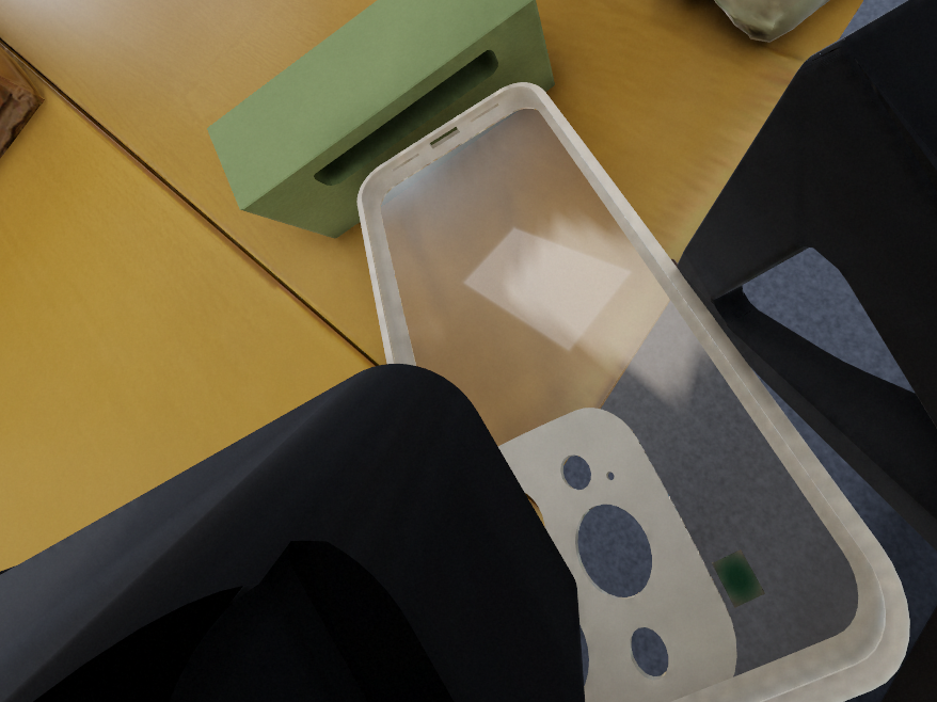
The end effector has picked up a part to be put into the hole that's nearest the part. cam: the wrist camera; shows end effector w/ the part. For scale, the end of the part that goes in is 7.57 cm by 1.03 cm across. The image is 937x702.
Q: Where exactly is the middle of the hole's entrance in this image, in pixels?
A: [407, 121]
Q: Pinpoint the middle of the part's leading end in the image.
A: [442, 134]
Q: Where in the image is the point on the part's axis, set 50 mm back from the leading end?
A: [486, 237]
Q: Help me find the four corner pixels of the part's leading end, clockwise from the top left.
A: [365, 171], [510, 79], [519, 97], [380, 184]
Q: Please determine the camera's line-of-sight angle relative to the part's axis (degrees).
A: 39 deg
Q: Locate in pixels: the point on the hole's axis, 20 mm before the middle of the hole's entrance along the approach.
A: [432, 163]
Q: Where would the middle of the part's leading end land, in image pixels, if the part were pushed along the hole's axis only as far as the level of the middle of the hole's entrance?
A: [427, 110]
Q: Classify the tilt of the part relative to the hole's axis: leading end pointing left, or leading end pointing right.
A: right
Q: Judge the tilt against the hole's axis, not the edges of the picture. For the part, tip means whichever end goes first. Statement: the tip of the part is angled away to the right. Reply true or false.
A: true
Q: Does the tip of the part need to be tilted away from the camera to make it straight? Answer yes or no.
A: no
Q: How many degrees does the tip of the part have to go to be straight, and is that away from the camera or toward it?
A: 20°, toward the camera
